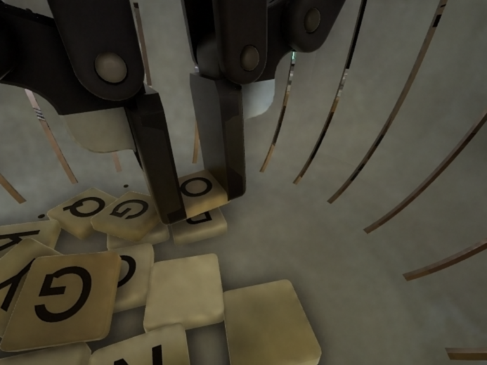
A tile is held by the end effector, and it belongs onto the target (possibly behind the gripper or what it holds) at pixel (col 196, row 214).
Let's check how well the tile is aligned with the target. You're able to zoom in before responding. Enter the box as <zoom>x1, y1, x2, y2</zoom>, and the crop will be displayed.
<zoom>150, 130, 270, 250</zoom>
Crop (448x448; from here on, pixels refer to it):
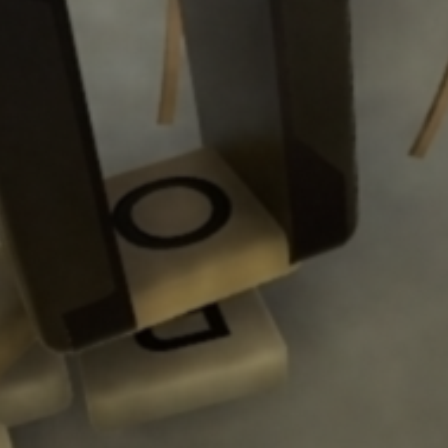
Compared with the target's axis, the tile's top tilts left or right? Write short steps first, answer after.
Leading end at [176, 248]
10 mm back along its center line: [160, 162]
If it were straight, that would be at [167, 158]
The difference has a component of 7.3 px left
At about 11.34 px/mm, that's 7.3 / 11.34 = 0.6 mm
Its top leans asin(0.6 / 10) = 3° that way, so its leading end points right
Answer: Left
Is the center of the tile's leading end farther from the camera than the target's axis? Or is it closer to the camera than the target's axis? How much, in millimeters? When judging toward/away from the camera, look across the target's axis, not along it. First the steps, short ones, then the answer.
Leading end at [176, 248], target at [171, 313]
Gap along the axis ≈ 6.9 mm
Pushed straight on, it lands at [182, 305]
Its miss has a component of 6.7 px farther from the camera
Scale that way ≈ 6.16 px/mm
Offset = 6.7 / 6.16 = 1.1 mm
Answer: 1.1 mm farther
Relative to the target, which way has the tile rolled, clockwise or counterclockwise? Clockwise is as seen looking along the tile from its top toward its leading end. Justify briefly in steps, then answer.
Across its leading end, its midline runs from [80, 282] to [264, 217]
Matched to the target, that would run from [77, 274] to [269, 225]
So it's rolled about 8° counterclockwise
Answer: Counterclockwise
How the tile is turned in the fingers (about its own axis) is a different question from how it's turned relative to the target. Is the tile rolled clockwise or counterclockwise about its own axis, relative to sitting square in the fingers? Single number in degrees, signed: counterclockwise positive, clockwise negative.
+1
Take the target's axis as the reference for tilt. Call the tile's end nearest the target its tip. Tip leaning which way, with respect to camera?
Away from the camera.
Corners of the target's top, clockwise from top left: [62, 279], [238, 244], [292, 350], [85, 401]
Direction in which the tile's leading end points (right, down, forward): [0.03, 0.82, 0.58]
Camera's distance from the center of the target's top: 8.7 cm
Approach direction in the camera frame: [-0.02, 0.86, 0.52]
